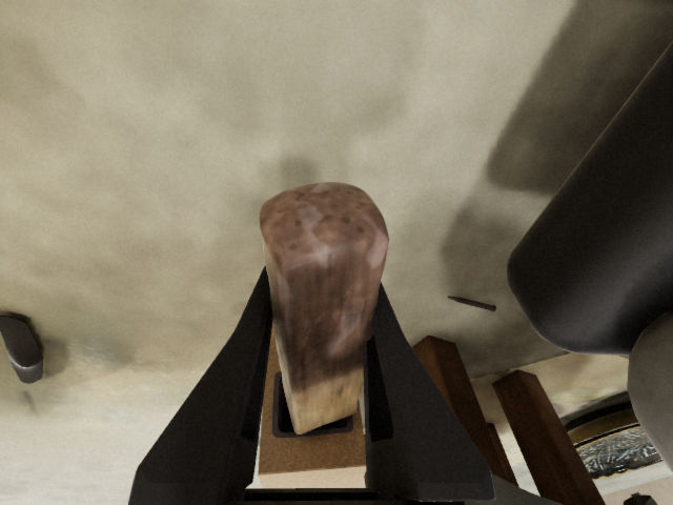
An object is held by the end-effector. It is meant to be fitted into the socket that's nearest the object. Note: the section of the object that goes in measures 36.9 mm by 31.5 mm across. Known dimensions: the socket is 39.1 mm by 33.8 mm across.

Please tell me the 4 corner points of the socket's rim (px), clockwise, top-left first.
[279, 374], [342, 371], [348, 428], [277, 433]
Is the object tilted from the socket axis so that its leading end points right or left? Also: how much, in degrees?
right, 1°
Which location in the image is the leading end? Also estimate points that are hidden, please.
[318, 398]
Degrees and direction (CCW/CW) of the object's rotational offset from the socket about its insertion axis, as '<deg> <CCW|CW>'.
15 CCW
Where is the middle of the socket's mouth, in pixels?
[312, 400]
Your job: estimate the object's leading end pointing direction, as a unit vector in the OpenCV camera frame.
[-0.04, 0.68, 0.73]
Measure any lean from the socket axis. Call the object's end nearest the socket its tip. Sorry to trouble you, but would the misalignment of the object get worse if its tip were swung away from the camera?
Yes
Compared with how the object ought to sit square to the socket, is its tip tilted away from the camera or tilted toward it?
Away from the camera
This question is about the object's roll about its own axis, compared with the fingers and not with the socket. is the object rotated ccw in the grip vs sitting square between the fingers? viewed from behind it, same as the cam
yes
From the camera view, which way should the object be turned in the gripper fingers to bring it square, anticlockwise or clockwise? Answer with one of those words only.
clockwise
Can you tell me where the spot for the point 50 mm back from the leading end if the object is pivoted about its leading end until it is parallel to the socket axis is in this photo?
[321, 353]
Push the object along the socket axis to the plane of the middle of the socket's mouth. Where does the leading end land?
[318, 400]
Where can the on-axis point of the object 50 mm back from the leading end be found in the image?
[319, 358]
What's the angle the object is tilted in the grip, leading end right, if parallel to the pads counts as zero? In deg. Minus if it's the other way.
3
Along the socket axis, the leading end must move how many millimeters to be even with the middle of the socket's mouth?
2 mm
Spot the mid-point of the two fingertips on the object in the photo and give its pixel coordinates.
[320, 273]
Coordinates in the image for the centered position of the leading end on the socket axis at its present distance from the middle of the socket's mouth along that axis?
[312, 398]
